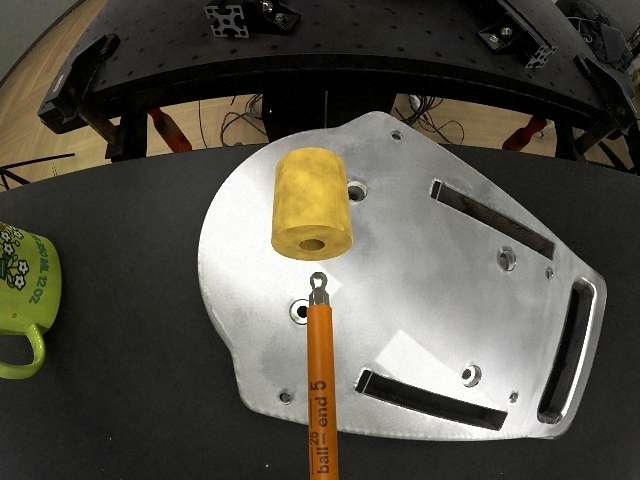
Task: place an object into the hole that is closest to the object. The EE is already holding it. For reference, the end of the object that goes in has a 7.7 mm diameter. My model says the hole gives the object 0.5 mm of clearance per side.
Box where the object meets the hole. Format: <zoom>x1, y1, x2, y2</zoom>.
<zoom>230, 220, 400, 390</zoom>
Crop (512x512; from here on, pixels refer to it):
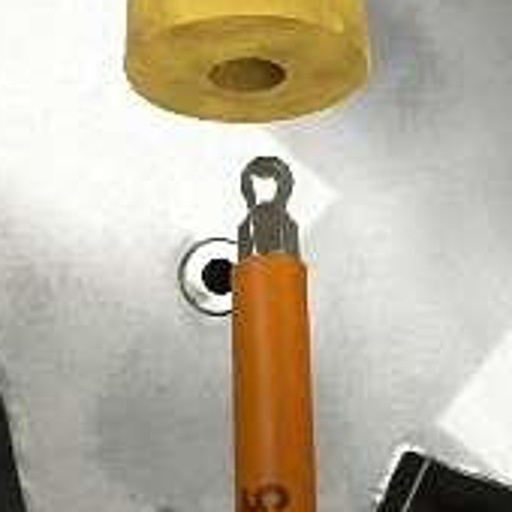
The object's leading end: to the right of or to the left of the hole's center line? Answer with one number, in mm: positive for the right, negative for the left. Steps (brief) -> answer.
Leading end at (266, 162), hole at (246, 76)
Gap along the axis ≈ 10.3 mm
Pushed straight in, it lands at (263, 77)
Its miss has a component of 16.6 px to the right
Scale that way ≈ 8.88 px/mm
Offset = 16.6 / 8.88 = 1.9 mm
Answer: 1.9
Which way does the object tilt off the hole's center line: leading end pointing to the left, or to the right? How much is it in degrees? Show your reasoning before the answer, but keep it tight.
Leading end at (266, 162)
30 mm back along its center line: (274, 442)
If it were straight, that would be at (275, 444)
The difference has a component of 1.2 px to the left
At about 10.35 px/mm, that's 1.2 / 10.35 = 0.1 mm
Its rear end leans asin(0.1 / 30) = 0° that way
Answer: 0°
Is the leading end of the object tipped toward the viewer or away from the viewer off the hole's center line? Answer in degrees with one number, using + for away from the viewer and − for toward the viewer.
5
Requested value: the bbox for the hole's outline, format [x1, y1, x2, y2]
[208, 58, 285, 92]
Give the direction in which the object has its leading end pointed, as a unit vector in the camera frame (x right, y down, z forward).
[-0.03, -0.85, 0.53]
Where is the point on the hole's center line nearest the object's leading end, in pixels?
(248, 161)
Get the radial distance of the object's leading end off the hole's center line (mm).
1.9
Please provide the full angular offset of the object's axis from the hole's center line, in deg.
5
